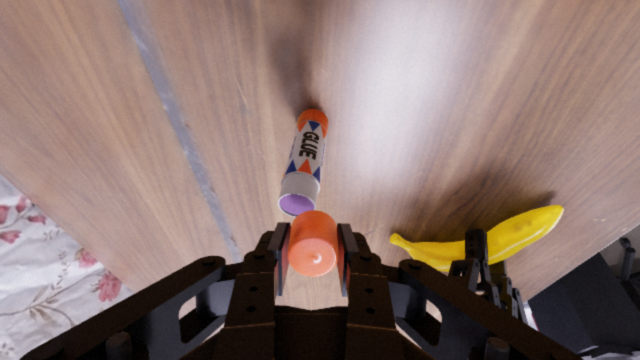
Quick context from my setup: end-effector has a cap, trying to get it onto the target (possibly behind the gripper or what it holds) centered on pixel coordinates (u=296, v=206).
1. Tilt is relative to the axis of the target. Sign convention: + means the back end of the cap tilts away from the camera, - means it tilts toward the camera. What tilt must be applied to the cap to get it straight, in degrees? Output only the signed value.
+22

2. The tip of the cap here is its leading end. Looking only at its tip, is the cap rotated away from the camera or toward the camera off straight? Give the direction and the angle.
Away from the camera, 22°

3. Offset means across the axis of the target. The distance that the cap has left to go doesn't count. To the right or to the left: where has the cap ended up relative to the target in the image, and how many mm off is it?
To the right, 12.9 mm

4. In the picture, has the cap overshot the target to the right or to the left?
It has overshot to the right.

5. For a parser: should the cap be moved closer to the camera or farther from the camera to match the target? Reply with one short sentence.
It should be moved farther from the camera.

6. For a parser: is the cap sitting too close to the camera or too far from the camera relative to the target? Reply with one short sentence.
It is too close to the camera.
